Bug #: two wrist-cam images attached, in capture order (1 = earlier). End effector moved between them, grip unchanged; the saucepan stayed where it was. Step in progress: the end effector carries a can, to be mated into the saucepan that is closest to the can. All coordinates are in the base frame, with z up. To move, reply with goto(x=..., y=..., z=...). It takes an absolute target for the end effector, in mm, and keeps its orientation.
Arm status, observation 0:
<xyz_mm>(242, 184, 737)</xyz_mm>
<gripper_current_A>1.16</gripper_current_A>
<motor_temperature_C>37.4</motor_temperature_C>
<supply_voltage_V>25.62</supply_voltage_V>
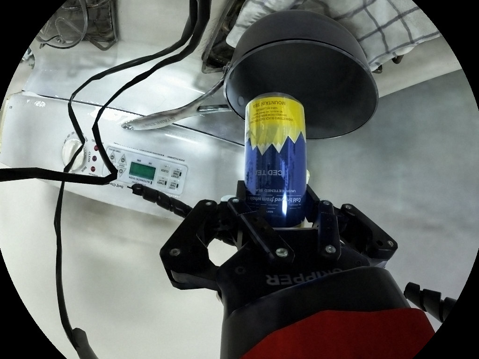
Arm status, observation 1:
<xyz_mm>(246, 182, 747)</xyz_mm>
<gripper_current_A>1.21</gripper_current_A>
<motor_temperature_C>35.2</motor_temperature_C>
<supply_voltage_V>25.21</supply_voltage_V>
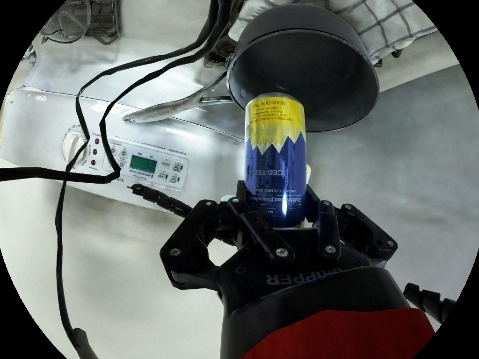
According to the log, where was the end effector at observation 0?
(242, 184, 737)
